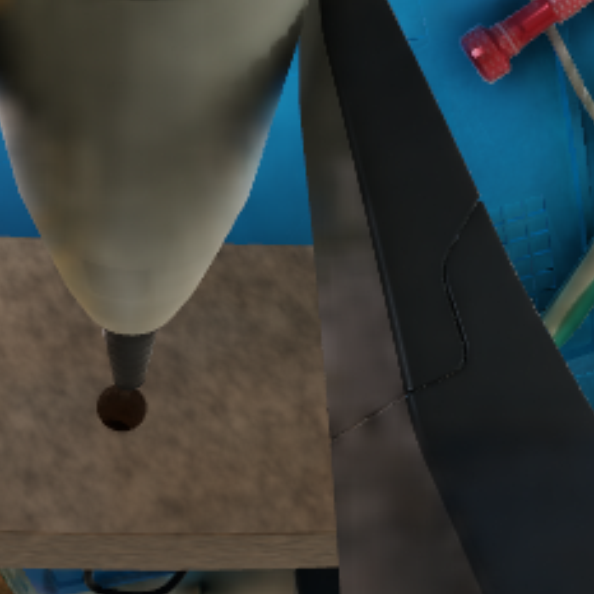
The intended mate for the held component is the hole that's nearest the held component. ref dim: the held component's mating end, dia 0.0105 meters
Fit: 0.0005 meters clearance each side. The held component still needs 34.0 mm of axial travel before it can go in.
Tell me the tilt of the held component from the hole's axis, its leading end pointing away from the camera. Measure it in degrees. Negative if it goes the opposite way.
-1.5
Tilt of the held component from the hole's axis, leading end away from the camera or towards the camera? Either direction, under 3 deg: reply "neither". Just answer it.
neither
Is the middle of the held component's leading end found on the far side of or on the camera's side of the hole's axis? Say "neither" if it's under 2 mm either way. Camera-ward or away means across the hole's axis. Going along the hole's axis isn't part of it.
camera's side
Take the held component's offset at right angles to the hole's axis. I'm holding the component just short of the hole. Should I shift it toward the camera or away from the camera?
I should shift it away from the camera.
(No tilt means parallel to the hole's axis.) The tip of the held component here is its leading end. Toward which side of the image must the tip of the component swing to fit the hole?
Left
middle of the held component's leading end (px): x=128, y=376
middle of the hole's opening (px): x=121, y=407
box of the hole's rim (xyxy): [96, 383, 146, 431]
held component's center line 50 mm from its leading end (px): x=131, y=261
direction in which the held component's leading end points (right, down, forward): [-0.01, 0.51, 0.86]
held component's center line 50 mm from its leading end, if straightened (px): x=155, y=275
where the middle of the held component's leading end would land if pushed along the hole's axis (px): x=116, y=422
